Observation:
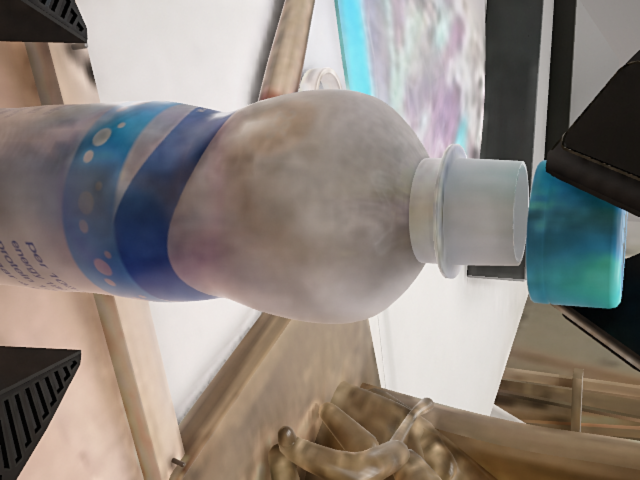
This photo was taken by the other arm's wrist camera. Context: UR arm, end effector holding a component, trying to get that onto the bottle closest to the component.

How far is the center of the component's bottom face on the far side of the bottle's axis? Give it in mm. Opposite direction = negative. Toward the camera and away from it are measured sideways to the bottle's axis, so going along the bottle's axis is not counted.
-11
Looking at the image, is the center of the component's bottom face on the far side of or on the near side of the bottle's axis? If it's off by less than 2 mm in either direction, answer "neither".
near side
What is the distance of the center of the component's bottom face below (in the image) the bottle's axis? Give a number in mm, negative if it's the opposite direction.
4
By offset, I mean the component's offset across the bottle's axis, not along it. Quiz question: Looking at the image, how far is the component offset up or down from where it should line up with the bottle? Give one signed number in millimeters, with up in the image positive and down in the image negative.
-4 mm
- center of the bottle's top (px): [521, 213]
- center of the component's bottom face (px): [538, 231]
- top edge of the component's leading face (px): [542, 160]
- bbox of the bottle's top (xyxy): [512, 160, 528, 266]
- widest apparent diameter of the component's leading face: 142 px
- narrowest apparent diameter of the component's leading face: 21 px
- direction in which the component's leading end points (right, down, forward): [-0.88, -0.06, 0.46]
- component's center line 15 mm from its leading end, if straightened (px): [614, 235]
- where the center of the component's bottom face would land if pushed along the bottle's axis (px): [512, 230]
